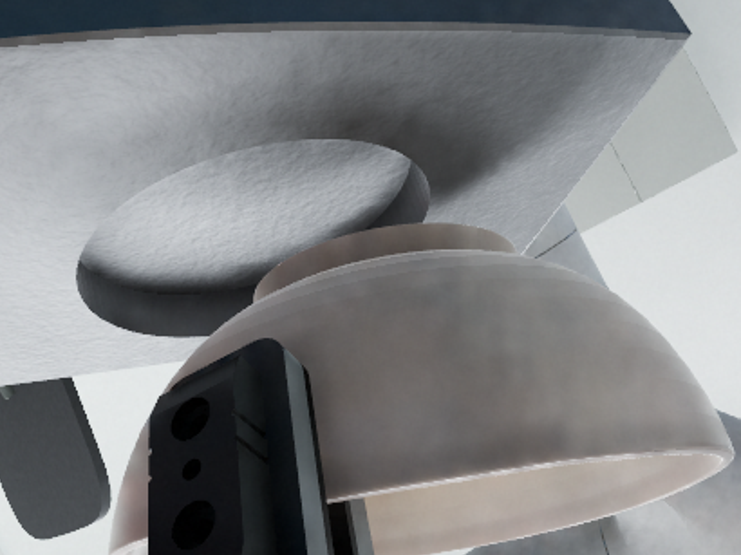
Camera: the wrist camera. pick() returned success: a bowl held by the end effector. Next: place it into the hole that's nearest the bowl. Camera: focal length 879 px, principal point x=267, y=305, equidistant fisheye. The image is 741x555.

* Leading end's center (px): x=386, y=283
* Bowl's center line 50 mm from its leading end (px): x=424, y=518
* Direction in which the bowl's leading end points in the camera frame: [-0.11, -0.92, 0.37]
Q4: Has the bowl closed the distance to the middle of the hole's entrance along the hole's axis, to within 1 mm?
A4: No
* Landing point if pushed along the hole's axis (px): x=362, y=215
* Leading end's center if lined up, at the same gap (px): x=276, y=321
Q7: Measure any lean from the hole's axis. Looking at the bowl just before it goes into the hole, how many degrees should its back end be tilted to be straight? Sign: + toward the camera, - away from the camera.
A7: +3°
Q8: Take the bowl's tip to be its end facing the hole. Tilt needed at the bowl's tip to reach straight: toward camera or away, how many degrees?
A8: Away, 3°
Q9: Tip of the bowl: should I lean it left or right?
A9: Left.
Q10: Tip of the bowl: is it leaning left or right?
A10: Right.
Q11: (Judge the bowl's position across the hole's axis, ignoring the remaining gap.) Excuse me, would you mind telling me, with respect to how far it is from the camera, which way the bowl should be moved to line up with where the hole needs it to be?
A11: Farther from the camera
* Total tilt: 9°
